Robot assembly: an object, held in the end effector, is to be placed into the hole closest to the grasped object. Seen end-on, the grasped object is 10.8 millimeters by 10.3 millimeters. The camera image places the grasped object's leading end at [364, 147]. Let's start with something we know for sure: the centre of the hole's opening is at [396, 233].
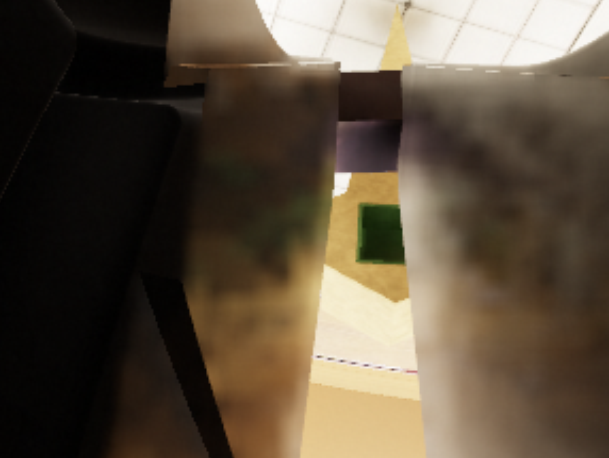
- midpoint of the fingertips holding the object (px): [365, 87]
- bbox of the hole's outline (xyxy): [360, 205, 432, 262]
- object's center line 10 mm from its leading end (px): [368, 100]
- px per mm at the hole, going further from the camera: 4.9
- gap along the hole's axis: 1.70 cm
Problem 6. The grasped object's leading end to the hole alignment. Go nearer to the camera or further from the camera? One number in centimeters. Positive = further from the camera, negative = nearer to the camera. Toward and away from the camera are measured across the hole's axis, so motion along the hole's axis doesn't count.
-0.35
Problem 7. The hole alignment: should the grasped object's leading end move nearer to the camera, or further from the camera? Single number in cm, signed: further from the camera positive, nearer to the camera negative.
-0.35
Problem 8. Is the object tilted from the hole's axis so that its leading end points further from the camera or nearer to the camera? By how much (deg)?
nearer, 1.2°
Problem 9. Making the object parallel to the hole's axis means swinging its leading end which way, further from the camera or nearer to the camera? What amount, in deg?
further, 1.2°
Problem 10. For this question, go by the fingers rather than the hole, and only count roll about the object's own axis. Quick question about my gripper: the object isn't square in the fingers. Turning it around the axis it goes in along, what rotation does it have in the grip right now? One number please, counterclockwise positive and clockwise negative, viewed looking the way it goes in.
5.8°
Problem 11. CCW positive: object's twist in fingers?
+5.8°
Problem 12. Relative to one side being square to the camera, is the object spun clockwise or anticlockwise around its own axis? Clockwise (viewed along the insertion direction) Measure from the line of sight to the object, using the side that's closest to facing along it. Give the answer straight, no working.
anticlockwise
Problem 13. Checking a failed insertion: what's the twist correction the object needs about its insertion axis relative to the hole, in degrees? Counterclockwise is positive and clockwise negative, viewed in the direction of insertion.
-7.3°
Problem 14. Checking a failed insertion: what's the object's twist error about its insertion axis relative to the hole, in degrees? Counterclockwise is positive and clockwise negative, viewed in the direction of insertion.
7.3°
